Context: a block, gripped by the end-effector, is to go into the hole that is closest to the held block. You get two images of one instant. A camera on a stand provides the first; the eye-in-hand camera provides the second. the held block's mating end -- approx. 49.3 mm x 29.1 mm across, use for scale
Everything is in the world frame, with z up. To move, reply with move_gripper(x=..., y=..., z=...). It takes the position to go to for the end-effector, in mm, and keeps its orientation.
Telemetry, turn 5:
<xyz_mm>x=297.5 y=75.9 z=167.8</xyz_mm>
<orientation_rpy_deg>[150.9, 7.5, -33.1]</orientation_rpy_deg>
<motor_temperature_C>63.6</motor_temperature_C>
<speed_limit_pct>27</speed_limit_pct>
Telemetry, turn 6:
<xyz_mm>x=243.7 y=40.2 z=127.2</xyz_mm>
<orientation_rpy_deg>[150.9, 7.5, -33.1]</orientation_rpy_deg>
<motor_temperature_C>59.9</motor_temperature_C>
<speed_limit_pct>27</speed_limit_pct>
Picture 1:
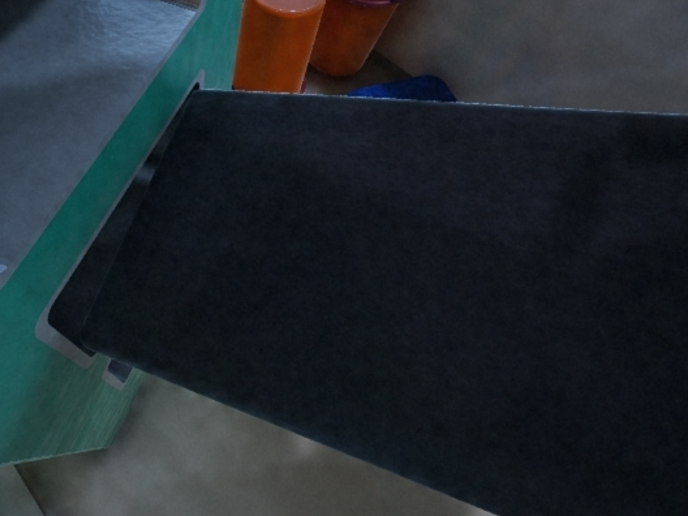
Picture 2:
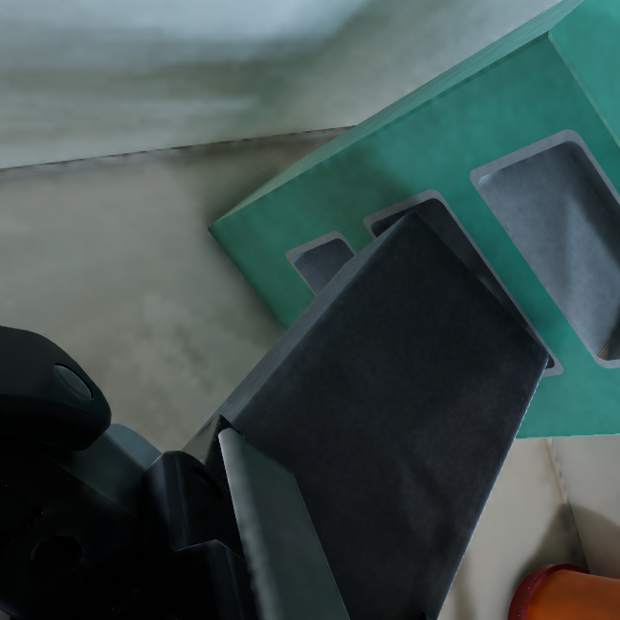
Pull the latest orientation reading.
[150.9, 7.5, -33.1]
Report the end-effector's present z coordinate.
127.2 mm
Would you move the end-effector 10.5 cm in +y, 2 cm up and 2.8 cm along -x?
move_gripper(x=215.7, y=145.2, z=147.2)
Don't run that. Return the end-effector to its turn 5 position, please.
move_gripper(x=297.5, y=75.9, z=167.8)
